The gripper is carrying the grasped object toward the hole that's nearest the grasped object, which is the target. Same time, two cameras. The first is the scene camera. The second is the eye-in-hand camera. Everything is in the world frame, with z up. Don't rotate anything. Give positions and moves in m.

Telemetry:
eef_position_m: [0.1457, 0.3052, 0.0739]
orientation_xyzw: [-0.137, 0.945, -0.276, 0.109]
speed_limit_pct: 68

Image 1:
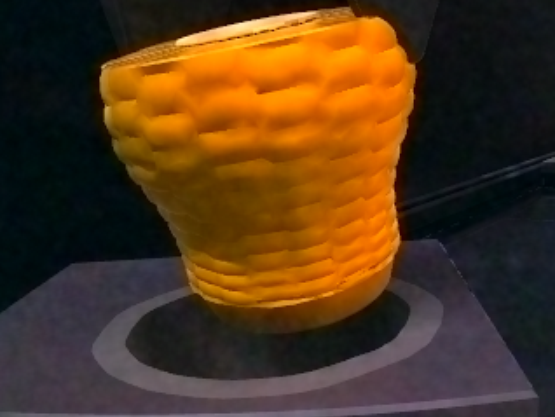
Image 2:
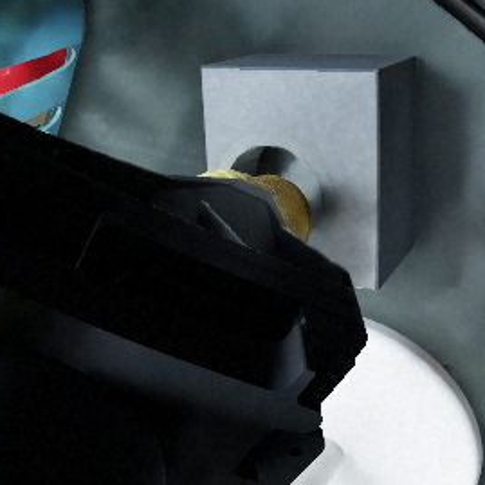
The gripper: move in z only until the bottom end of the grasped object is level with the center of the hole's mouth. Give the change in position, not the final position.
[0.0000, 0.0000, -0.0026]
